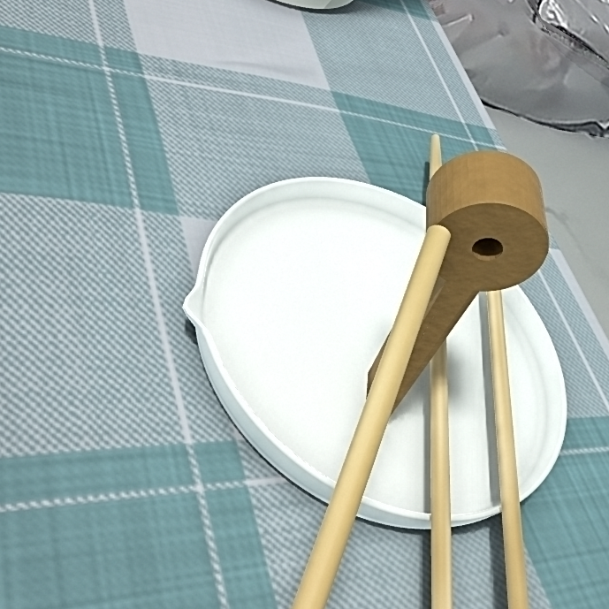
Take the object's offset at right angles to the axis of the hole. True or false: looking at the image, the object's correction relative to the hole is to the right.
True
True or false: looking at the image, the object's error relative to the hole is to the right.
False
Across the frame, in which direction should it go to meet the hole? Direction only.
right
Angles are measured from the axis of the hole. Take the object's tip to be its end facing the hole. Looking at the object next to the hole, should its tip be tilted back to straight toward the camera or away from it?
Its tip should be tilted back away from the camera.
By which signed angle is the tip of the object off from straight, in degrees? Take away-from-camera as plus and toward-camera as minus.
-11°
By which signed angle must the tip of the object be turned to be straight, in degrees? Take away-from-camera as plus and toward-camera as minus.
+11°
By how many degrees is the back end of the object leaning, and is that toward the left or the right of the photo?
17°, toward the left.
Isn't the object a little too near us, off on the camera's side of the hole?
Yes
